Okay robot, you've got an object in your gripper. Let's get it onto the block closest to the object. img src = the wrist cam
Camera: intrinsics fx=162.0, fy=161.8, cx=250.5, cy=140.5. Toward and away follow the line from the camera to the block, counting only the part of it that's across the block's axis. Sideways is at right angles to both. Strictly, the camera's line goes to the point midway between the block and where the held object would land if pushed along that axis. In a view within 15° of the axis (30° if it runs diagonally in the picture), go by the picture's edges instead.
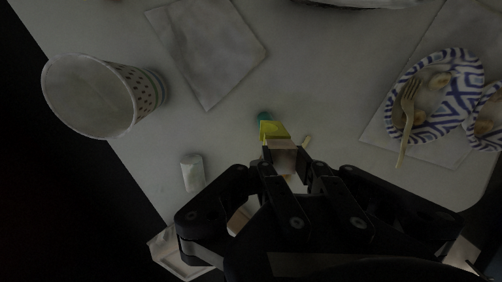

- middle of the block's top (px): [276, 147]
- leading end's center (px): [277, 150]
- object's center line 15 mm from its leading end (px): [279, 156]
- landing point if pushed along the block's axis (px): [276, 148]
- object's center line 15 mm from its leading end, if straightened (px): [280, 157]

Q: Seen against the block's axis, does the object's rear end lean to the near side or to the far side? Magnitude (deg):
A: 4° to the near side

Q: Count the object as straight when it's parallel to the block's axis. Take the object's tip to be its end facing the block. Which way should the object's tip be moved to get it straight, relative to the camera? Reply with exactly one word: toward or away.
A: toward

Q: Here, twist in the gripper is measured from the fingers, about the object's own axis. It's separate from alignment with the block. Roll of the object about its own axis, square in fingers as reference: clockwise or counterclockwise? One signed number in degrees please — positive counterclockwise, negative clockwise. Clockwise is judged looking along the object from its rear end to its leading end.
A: 0
